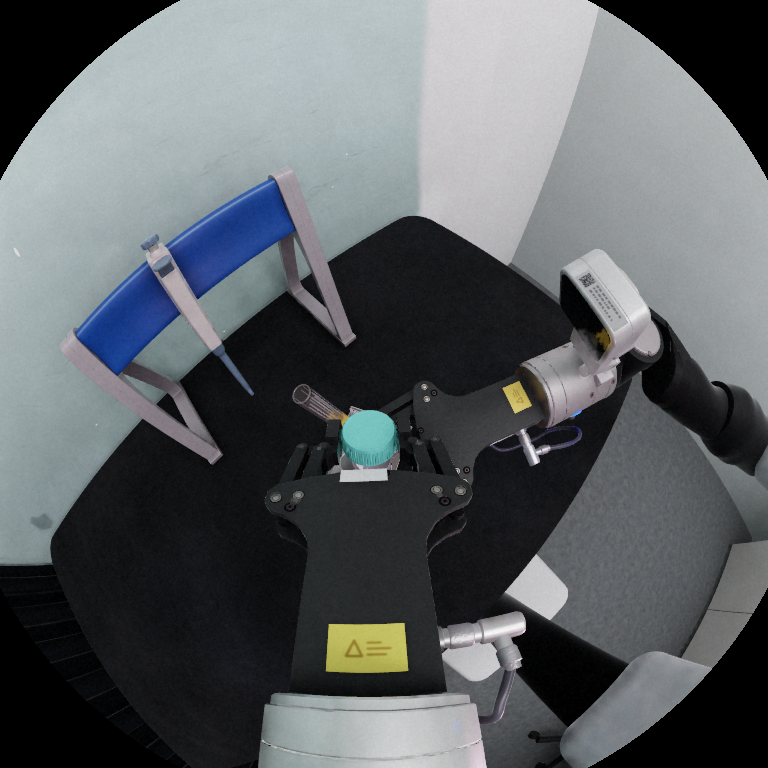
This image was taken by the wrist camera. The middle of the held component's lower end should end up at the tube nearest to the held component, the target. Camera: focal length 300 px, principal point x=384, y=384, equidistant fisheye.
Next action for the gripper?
Tilt the held component's tail end 24° toward the bottom of the picture, pivoting on its leading end. Move the held component 5.4 mm toward the bottom of the picture. Then guide it straight on.
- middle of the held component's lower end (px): x=369, y=443
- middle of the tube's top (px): x=371, y=456
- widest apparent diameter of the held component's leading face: 55 px
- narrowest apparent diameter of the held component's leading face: 44 px
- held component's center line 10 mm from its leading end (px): x=368, y=433
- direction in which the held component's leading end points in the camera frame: [0.03, 0.73, 0.68]
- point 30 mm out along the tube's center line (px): x=369, y=448
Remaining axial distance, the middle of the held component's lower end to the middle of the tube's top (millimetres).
Hard to tell when looking along the axis: about 8 to 30 mm. A side view would help.
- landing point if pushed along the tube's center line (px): x=371, y=449
